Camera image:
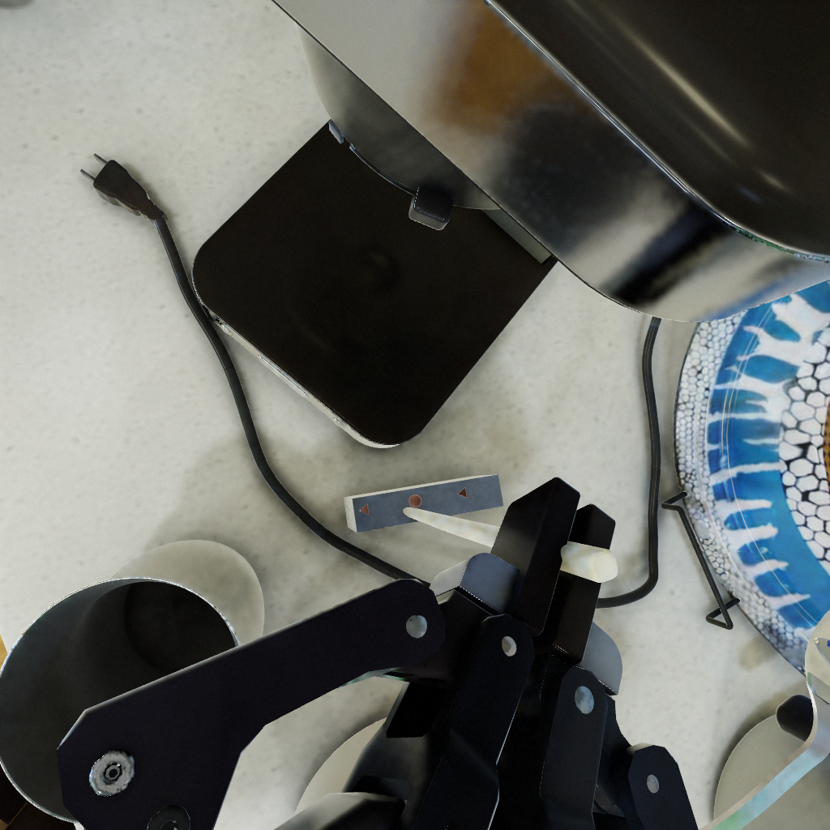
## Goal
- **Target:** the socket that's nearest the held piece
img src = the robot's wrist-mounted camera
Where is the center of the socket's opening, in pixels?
(415, 501)

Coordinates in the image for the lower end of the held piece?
(404, 510)

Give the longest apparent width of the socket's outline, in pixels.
12 px

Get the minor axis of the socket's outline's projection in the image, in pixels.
11 px

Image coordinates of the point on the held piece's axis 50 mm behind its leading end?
(423, 515)

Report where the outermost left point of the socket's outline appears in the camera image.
(409, 501)

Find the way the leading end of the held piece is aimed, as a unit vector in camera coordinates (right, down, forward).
[-0.19, 0.11, 0.97]

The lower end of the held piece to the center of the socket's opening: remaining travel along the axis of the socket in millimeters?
Unclear from nearly end-on: about 0 to 24 mm. A look from the side would settle it.

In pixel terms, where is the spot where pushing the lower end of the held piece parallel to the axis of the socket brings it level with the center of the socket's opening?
(400, 509)

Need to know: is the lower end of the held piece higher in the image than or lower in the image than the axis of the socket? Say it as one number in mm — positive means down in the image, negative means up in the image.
5.0

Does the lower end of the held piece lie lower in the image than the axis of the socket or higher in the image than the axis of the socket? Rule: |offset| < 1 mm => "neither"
Lower

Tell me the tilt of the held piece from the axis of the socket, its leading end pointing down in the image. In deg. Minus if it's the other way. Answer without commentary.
-1

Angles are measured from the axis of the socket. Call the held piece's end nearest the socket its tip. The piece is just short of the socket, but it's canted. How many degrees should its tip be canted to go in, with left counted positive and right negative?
+2°

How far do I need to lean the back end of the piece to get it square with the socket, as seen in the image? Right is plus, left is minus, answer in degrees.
2°

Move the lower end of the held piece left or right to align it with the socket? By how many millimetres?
Right, 8.6 mm

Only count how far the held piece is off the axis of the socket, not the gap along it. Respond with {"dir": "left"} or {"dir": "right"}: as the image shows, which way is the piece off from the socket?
{"dir": "left"}
